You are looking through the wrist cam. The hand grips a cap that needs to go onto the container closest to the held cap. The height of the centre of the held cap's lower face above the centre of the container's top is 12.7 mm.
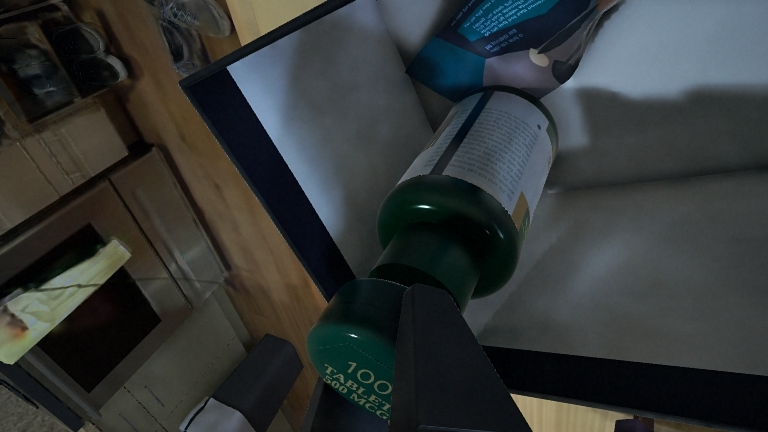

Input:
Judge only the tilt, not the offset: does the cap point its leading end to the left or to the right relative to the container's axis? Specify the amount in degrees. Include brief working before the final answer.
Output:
Leading end at (397,327)
10 mm back along its center line: (382,356)
If it were straight, that would be at (382,356)
The difference has a component of 0.8 px to the right
At about 3.82 px/mm, that's 0.8 / 3.82 = 0.2 mm
Its rear end leans asin(0.2 / 10) = 1° that way, so its leading end points to the left
Final answer: Left, 1°
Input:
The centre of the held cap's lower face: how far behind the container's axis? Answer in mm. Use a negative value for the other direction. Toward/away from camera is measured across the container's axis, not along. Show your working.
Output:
Leading end at (397,327), container at (412,300)
Gap along the axis ≈ 12.7 mm
Pushed straight on, it lands at (415,294)
Its miss has a component of 6.9 px toward the viewer
Scale that way ≈ 1.89 px/mm
Offset = 6.9 / 1.89 = 3.7 mm
Final answer: -3.7
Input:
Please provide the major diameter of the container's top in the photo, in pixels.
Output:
102 px
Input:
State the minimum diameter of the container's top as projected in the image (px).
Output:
58 px
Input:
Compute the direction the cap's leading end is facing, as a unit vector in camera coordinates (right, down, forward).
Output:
[0.42, -0.61, 0.67]
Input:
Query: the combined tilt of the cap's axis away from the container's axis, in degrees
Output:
1°
